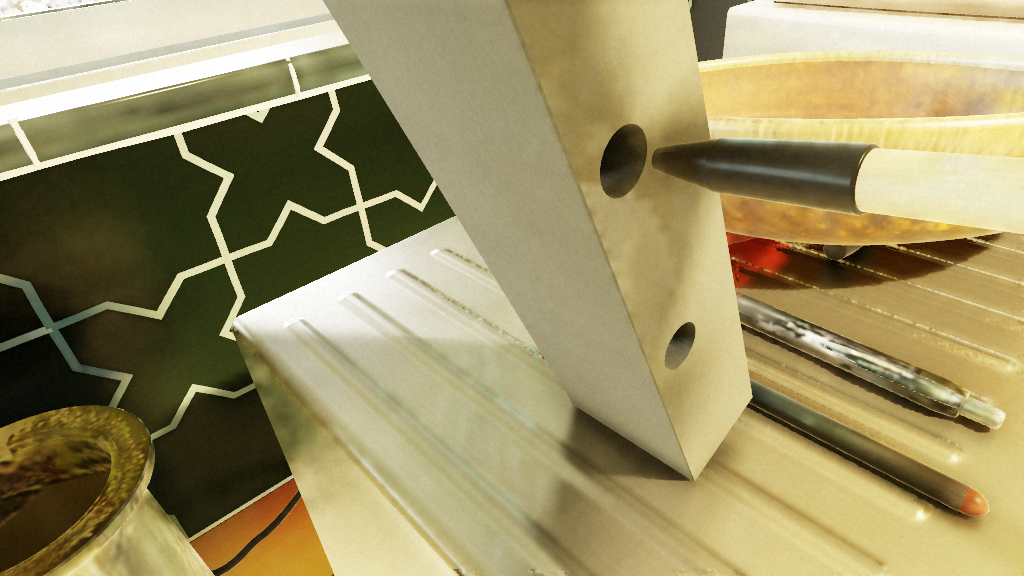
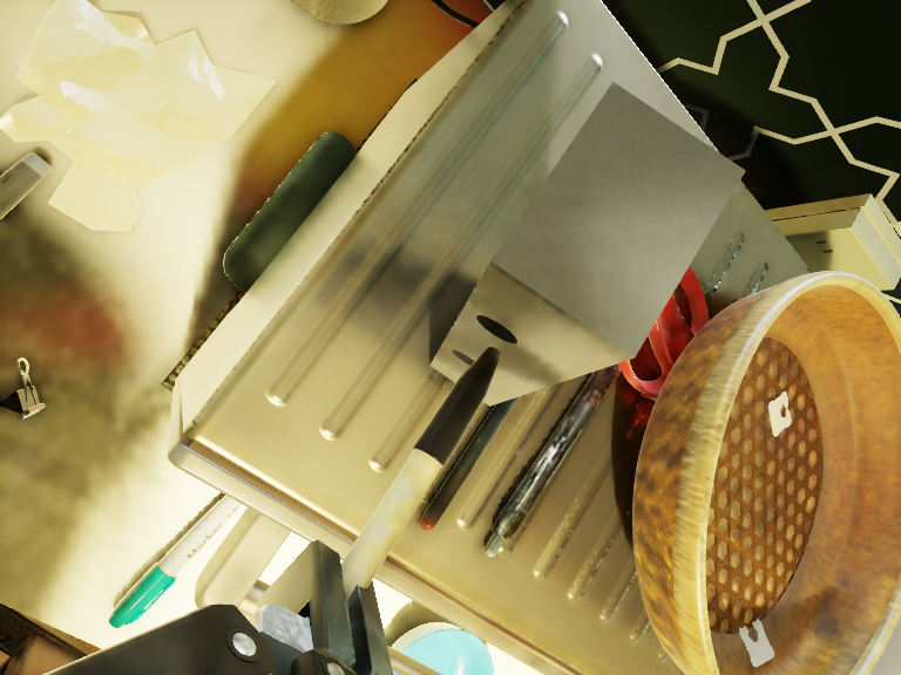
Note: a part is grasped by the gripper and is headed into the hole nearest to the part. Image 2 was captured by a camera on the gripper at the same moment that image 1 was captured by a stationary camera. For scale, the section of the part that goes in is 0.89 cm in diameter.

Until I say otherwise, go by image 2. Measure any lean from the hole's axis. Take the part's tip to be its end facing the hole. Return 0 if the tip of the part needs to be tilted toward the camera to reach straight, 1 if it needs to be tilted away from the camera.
0

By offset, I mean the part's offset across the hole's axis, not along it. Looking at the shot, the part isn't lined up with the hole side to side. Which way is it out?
Right

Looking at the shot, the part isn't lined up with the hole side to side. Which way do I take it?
Left
